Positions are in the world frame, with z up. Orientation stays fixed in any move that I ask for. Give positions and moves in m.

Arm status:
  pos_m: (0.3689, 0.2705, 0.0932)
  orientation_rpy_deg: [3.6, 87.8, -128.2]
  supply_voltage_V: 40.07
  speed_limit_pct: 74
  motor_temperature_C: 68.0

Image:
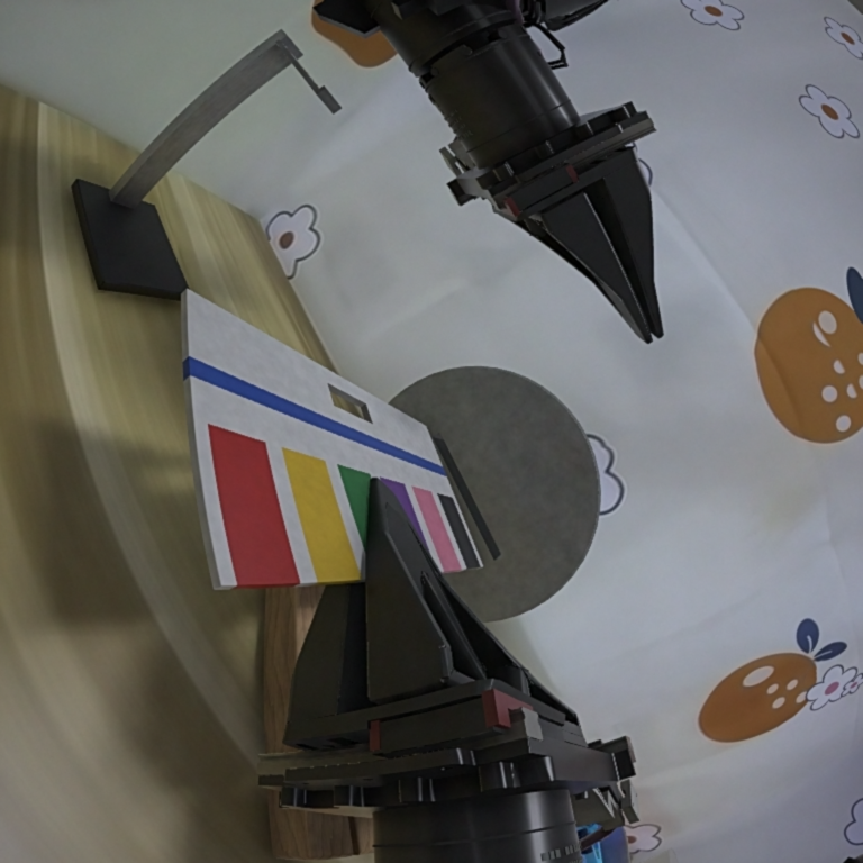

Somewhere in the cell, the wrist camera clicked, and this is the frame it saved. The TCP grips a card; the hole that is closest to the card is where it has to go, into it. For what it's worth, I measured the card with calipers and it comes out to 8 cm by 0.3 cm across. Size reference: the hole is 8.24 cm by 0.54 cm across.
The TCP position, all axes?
(0.3689, 0.2705, 0.0932)
